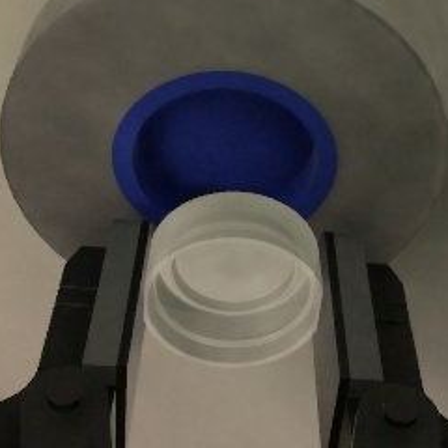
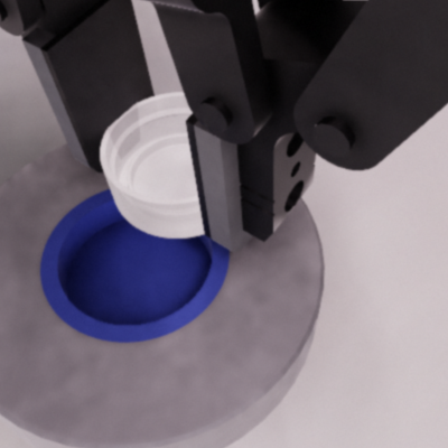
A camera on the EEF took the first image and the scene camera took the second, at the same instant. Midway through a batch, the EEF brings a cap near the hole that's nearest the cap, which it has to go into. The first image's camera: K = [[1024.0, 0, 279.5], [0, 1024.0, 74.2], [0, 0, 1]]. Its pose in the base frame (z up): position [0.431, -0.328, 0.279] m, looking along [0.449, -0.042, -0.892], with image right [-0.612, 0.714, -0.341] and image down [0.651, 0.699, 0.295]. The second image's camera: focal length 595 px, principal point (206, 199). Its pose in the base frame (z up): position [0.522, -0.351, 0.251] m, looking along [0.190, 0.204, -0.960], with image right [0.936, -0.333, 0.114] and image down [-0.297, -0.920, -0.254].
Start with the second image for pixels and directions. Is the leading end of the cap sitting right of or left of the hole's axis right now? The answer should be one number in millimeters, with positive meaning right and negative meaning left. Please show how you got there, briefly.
Leading end at (182, 183), hole at (135, 255)
Gap along the axis ≈ 2.0 mm
Pushed straight in, it lands at (183, 188)
Its miss has a component of 58.3 px right
Scale that way ≈ 4.57 px/mm
Offset = 58.3 / 4.57 = 12.8 mm
=> 12.8
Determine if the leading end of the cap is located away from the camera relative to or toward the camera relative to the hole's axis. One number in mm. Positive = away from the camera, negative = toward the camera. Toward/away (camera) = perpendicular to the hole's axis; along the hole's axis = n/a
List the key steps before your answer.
The second image: leading end at (182, 183), hole at (135, 255)
The first image: leading end at (234, 254), hole at (224, 163)
Let g be the gap along the axis, d the offset away from the second image's camera, and s the offset to the right in the second image
s ≈ 12.8 mm
In the second image it looks 13.1 mm out along the axis: 0.57 g + 0.82 d - 0.07 s = 13.1
In the first image it looks 2.8 mm across the axis (right is positive): 0.73 d - 0.69 s = 2.8
Solving: g = 1.6 mm, d = 15.9 mm
=> 15.9
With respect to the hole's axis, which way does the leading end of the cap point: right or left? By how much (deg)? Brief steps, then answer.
Leading end at (182, 183)
10 mm back along its center line: (177, 153)
If it were straight, that would be at (178, 152)
The difference has a component of 1.3 px left
At about 4.68 px/mm, that's 1.3 / 4.68 = 0.3 mm
Its back end leans asin(0.3 / 10) = 2° that way, so its leading end points right
=> right, 2°
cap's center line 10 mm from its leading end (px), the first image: (233, 293)
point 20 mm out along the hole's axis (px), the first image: (219, 243)
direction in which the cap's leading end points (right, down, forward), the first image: [-0.02, -0.55, 0.83]
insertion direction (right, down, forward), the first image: [0.00, -0.57, 0.82]
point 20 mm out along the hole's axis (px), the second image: (120, 194)
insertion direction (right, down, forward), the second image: [0.04, 0.63, 0.78]
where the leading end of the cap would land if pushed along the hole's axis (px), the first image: (234, 246)
